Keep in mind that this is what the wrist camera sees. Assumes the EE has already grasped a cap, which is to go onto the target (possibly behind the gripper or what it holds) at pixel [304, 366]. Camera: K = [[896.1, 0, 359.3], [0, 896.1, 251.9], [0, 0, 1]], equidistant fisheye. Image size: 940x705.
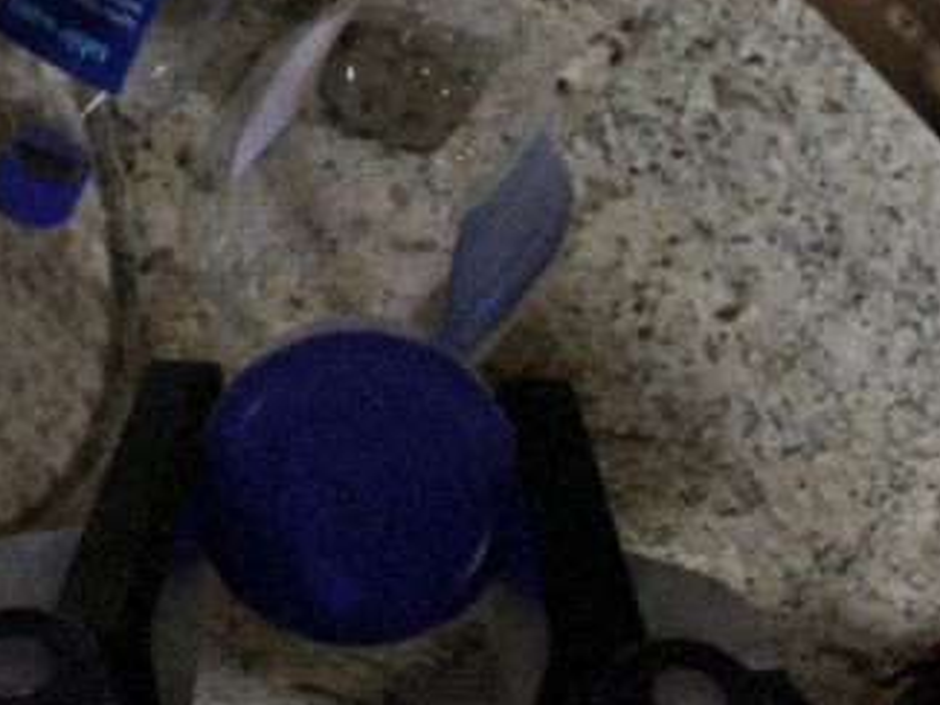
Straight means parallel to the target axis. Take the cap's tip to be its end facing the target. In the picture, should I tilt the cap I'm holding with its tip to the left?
No

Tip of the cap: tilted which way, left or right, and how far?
1.6° to the left

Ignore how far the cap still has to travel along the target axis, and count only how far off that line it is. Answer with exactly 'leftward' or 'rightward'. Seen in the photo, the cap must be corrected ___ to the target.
leftward

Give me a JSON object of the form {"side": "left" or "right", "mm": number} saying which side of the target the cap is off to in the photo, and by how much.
{"side": "right", "mm": 9.3}

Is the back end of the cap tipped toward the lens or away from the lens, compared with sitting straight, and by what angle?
Toward the lens, 25.7°
